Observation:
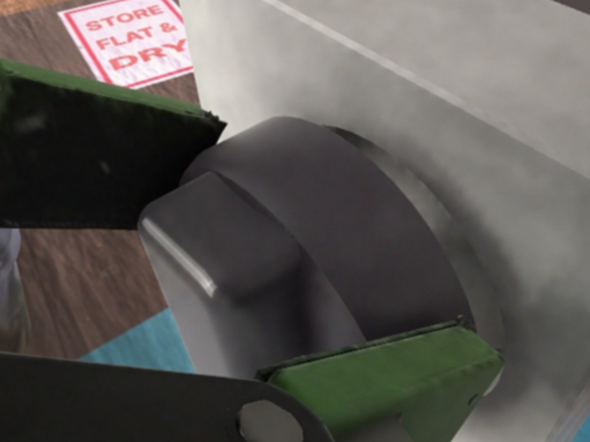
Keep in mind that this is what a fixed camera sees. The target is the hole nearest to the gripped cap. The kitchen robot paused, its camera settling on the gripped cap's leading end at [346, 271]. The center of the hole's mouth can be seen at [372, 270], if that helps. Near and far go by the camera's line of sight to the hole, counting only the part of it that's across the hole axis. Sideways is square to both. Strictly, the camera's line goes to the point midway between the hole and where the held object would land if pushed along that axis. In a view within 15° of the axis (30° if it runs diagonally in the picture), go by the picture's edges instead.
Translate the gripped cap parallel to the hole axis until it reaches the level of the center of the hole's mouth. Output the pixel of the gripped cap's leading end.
[376, 249]
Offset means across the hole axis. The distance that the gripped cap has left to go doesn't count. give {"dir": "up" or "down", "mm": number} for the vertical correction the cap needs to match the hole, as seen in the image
{"dir": "down", "mm": 3}
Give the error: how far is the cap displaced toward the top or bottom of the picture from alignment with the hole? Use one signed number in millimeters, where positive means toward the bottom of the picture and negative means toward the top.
-3 mm
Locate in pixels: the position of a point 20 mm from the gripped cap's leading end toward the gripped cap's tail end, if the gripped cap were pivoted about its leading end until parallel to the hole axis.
[259, 334]
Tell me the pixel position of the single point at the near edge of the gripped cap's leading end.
[421, 212]
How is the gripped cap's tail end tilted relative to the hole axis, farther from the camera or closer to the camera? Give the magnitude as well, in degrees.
1° farther
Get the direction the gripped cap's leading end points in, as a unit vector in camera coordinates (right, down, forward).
[0.74, -0.49, 0.46]
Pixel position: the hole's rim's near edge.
[451, 215]
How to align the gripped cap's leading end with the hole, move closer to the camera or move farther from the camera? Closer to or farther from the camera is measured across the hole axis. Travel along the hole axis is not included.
farther
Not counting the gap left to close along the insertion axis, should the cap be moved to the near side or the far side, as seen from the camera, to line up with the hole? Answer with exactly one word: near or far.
far
